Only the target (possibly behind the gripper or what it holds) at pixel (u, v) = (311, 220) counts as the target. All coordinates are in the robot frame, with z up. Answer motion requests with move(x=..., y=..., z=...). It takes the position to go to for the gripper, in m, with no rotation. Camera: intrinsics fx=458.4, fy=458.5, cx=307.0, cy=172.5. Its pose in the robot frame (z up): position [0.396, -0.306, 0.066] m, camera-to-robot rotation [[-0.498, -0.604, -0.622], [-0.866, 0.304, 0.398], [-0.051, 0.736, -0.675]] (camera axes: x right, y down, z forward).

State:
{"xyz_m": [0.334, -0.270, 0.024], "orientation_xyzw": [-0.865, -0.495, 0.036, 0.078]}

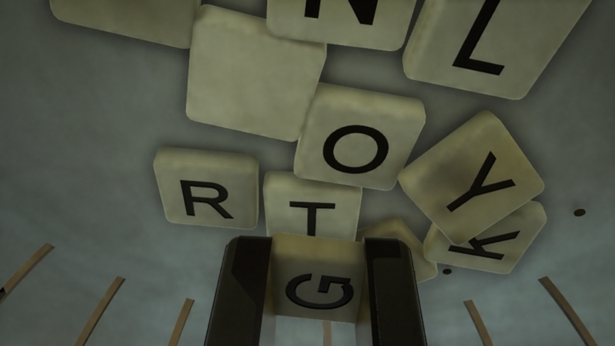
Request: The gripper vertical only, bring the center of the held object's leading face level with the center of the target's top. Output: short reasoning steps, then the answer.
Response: Now at [0.334, -0.270, 0.024]
Move by [0.000, 0.000, -0.013]
x: 0.334 + 0.000 = 0.334
y: -0.270 + 0.000 = -0.270
z: 0.024 - 0.013 = 0.011
=> move(x=0.334, y=-0.270, z=0.011)
